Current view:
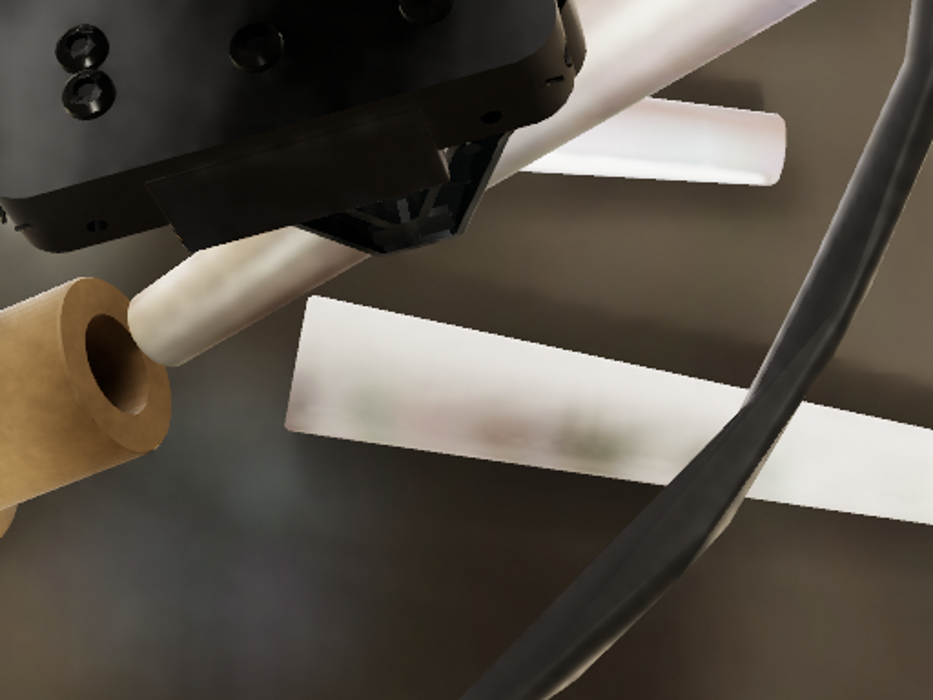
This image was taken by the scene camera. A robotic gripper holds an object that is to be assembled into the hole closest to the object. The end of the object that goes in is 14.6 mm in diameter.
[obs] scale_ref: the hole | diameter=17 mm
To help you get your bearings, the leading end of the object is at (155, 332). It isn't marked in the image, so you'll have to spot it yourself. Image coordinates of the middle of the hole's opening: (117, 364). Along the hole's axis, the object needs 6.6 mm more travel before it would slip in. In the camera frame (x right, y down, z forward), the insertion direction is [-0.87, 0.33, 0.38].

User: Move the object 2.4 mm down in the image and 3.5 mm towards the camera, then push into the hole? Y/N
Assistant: No. Swing the object's tail end 9 degrees down in the image and 7 degrees away from the camera, pivoting on its leading end. Then make that move, and push it straight in.
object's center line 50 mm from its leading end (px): (384, 185)
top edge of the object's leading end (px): (134, 296)
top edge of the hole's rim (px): (96, 314)
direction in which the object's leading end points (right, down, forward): [-0.75, 0.44, 0.49]
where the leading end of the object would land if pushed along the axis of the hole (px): (121, 346)
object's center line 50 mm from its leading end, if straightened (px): (422, 223)
